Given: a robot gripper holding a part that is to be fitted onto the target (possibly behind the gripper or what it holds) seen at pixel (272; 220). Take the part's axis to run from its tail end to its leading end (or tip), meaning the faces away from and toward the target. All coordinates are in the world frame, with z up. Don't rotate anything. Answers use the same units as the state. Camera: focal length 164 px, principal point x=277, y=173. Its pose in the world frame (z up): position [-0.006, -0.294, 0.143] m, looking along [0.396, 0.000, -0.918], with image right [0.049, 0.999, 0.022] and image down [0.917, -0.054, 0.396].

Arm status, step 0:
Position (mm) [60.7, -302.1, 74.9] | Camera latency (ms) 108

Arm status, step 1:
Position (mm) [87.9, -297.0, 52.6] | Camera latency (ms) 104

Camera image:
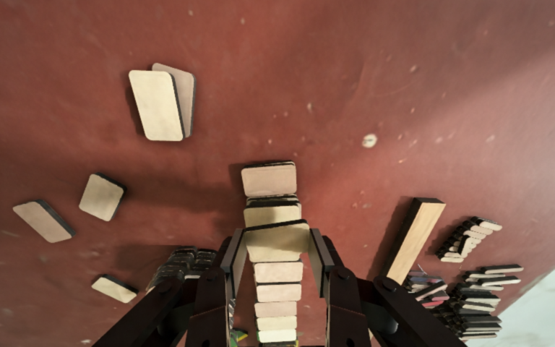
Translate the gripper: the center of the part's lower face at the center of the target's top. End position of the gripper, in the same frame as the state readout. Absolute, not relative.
[89.3, -301.9, 30.9]
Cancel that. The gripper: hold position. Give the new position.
[87.9, -297.0, 52.6]
